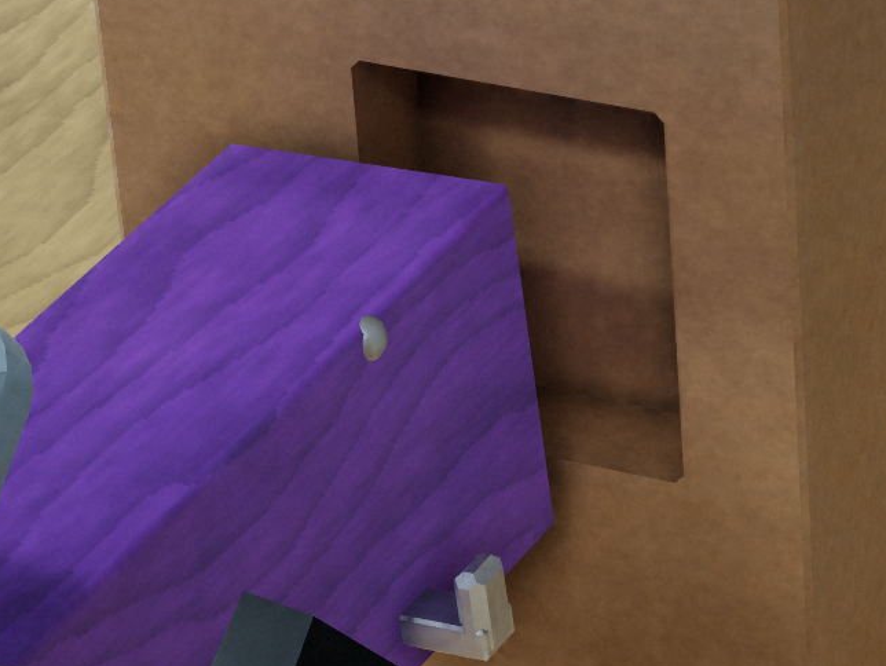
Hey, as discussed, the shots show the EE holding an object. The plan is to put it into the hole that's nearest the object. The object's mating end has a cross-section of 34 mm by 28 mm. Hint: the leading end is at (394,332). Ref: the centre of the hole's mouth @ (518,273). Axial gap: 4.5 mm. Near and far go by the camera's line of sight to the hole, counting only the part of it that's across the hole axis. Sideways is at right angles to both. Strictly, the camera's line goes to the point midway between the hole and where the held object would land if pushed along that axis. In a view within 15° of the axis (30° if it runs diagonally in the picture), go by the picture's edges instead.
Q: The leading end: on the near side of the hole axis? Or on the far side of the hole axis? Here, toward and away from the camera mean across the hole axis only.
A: Far side
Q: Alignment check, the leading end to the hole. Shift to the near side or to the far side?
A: Near side
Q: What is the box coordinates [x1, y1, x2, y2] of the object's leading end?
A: [228, 138, 559, 525]
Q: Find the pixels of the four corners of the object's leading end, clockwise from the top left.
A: (228,138), (512,180), (559,525), (284,475)
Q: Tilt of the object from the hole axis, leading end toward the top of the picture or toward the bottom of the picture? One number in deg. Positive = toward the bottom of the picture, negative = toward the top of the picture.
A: -1
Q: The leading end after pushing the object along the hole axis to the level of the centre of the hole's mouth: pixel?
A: (419,309)
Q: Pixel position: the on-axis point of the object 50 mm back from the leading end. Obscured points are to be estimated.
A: (86,634)
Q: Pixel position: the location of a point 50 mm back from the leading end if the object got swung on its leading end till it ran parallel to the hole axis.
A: (93,620)
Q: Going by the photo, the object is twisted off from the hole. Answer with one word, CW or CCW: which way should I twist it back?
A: CW
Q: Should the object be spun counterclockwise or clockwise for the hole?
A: Clockwise
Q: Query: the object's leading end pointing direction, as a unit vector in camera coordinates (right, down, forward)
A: [0.48, -0.49, 0.72]
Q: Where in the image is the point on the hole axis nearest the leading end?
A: (493,296)
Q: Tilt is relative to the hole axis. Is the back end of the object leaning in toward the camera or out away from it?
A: away
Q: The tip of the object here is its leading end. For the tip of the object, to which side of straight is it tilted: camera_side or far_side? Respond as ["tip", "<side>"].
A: ["tip", "camera_side"]
